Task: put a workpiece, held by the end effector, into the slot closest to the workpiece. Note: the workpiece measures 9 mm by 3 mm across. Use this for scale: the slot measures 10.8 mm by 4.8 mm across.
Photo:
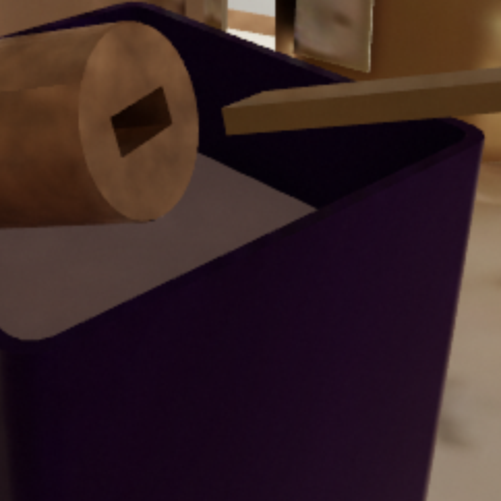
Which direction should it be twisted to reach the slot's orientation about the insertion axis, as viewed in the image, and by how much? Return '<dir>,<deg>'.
counterclockwise,7.8
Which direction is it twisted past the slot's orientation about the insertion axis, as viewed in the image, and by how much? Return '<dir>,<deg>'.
clockwise,7.8
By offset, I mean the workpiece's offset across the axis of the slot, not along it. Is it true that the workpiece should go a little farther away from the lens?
No
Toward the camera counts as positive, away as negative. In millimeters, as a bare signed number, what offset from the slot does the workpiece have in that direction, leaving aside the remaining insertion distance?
-3.0
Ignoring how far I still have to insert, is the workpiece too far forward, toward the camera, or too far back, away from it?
It's too far back.
